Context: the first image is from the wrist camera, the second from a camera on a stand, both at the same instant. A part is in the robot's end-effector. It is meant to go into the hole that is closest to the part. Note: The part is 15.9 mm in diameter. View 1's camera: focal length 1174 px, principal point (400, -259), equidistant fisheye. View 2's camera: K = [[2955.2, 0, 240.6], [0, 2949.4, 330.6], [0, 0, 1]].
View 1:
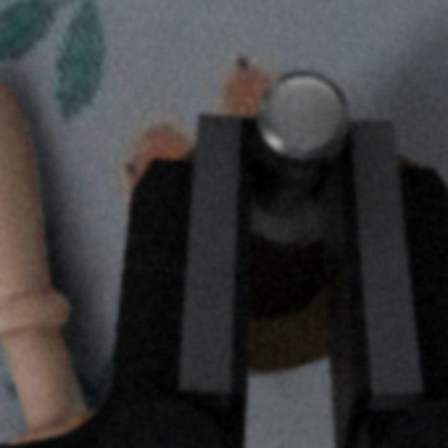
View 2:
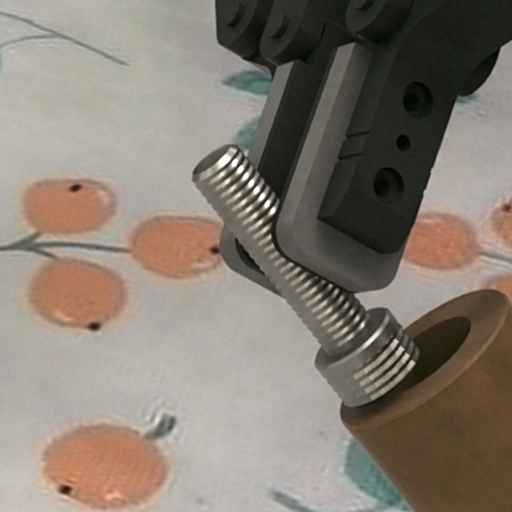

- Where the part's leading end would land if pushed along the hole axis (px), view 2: (389, 386)
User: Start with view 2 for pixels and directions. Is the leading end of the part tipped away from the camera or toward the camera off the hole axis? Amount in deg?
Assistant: 0.9° away
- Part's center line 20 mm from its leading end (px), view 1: (288, 169)
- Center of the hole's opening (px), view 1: (263, 247)
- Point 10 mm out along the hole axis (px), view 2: (387, 313)
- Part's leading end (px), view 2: (384, 379)
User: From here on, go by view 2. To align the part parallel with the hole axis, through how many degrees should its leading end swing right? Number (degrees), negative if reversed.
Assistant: 0.5
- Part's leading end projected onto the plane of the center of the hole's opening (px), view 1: (280, 198)
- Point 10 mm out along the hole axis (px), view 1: (267, 238)
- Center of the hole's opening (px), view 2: (421, 356)
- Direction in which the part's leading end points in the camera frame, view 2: [0.59, 0.74, 0.30]
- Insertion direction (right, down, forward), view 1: [-0.16, 0.53, 0.83]
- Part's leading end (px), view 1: (281, 196)
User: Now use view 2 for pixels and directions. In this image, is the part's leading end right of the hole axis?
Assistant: No
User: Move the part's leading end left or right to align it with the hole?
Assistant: Right
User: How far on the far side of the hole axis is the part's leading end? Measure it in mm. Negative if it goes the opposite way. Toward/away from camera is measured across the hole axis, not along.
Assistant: -1.8
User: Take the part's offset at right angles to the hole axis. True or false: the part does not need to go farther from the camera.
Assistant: False
